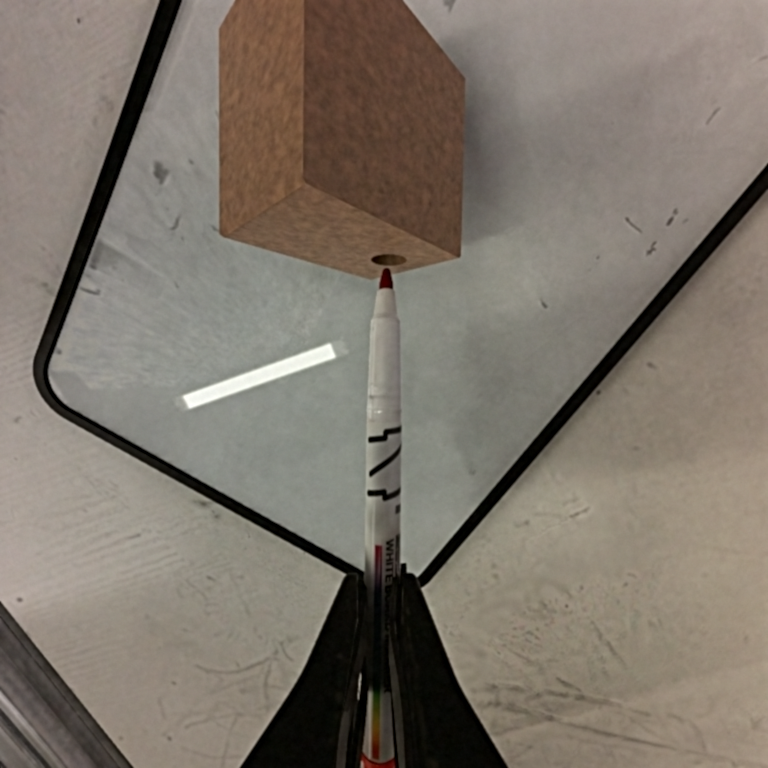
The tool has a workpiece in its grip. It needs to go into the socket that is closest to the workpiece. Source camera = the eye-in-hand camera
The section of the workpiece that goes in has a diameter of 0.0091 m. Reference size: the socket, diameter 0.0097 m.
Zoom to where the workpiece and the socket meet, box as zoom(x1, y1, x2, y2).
zoom(300, 230, 460, 390)
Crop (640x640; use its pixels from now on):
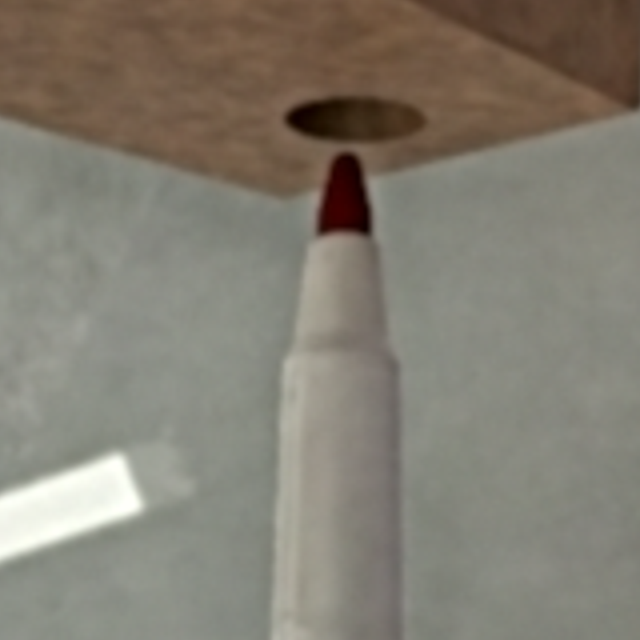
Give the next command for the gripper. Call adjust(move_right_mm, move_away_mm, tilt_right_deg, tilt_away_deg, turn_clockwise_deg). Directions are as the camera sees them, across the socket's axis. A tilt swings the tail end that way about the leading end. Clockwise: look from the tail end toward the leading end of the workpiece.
adjust(0.6, -0.1, 0, 6, 0)
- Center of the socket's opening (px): (355, 121)
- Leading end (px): (345, 153)
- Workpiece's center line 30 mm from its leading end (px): (340, 592)
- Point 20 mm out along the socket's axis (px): (350, 416)
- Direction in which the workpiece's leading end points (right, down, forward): [0.01, -1.00, 0.06]
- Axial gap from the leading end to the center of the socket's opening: 2.2 mm
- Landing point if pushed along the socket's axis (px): (346, 121)
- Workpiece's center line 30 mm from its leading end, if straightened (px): (338, 593)
